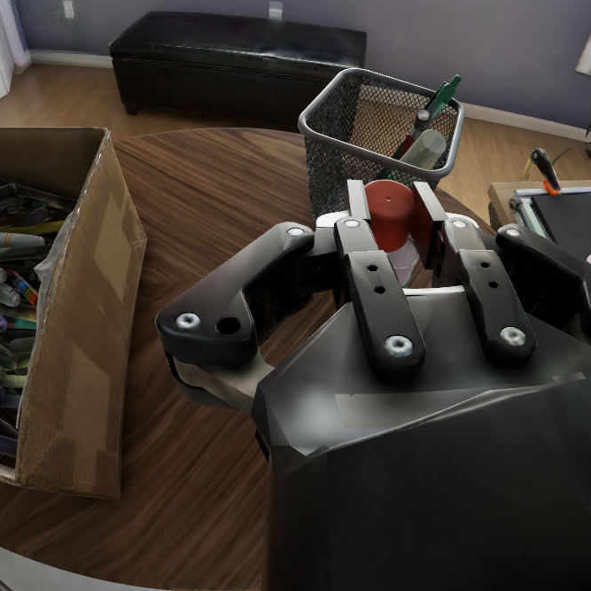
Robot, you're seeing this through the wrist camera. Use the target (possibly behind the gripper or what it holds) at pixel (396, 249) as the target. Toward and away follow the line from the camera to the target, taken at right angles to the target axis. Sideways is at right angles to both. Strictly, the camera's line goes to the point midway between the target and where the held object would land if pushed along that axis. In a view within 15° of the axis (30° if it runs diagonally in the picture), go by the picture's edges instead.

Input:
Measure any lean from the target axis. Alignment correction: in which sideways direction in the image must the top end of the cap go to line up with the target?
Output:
Right

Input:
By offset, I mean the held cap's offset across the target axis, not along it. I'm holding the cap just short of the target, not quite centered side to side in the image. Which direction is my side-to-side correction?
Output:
Rightward.
